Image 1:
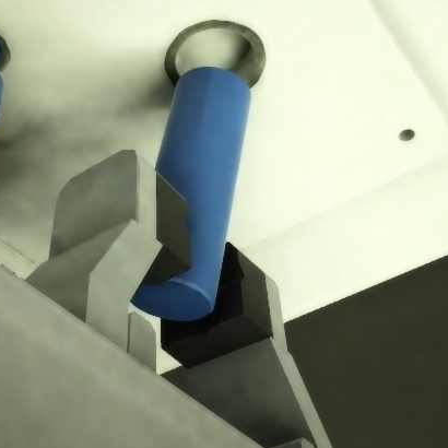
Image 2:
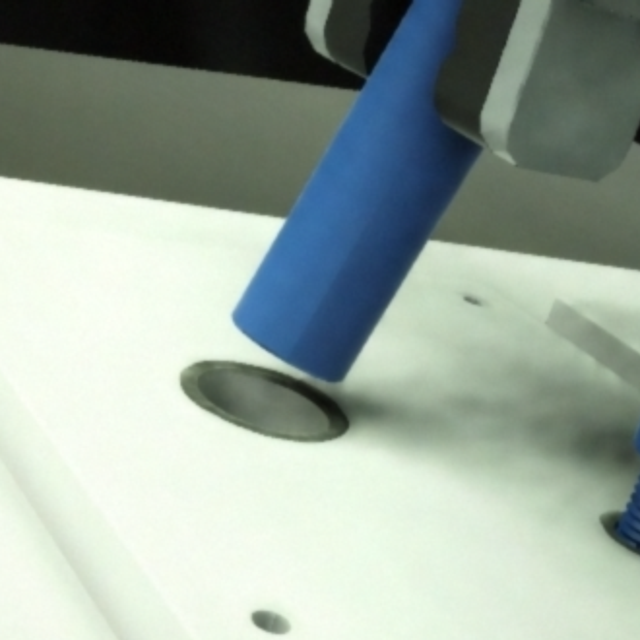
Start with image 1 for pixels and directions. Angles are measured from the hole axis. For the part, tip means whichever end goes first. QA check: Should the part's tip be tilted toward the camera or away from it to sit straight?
The tip should be tilted 8° away from the camera.
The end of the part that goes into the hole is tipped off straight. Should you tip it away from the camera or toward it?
away
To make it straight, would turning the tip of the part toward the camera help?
No
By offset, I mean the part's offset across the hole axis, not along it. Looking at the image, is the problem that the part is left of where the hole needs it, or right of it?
It's left of it.
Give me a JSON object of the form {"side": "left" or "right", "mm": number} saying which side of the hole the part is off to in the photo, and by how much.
{"side": "left", "mm": 0.9}
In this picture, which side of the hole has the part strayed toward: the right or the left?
It has strayed toward the left.
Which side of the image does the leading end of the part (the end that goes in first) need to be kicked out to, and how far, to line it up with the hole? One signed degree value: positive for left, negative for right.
13°
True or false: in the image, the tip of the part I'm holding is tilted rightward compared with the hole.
True
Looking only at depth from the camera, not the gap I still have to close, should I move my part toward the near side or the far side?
Toward the near side.
